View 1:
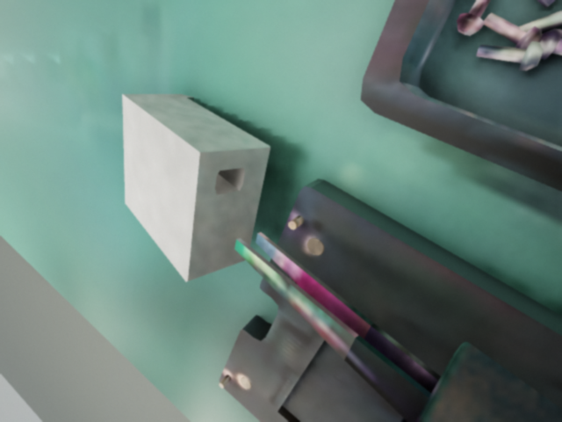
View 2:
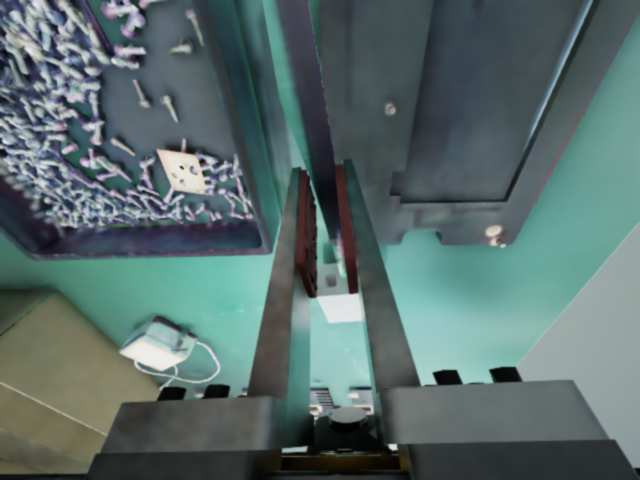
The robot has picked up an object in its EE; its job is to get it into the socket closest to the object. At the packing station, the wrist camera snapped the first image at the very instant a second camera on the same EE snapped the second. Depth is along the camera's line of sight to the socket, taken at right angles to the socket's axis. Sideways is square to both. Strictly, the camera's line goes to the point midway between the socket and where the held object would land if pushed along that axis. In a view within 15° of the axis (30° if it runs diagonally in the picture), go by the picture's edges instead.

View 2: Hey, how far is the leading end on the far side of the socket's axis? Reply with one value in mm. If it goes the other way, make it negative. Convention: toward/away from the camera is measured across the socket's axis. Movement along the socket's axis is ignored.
-4.5

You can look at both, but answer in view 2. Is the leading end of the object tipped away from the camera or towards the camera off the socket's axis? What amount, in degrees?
towards, 1 degree

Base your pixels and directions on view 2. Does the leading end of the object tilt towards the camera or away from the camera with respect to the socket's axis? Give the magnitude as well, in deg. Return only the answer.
towards, 1 degree

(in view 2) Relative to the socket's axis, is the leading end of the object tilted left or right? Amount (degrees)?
0 degrees
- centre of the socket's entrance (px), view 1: [230, 181]
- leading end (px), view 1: [247, 240]
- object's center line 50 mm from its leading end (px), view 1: [417, 392]
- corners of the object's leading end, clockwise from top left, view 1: [236, 239], [260, 231], [258, 241], [234, 249]
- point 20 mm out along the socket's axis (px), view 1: [275, 215]
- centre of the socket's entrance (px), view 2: [330, 280]
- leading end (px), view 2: [343, 271]
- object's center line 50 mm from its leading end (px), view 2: [332, 215]
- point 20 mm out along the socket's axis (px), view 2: [325, 265]
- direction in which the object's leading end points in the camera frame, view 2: [0.18, 0.60, 0.78]
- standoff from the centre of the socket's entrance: 15.1 mm
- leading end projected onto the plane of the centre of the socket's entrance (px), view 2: [345, 283]
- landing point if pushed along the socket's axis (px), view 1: [217, 212]
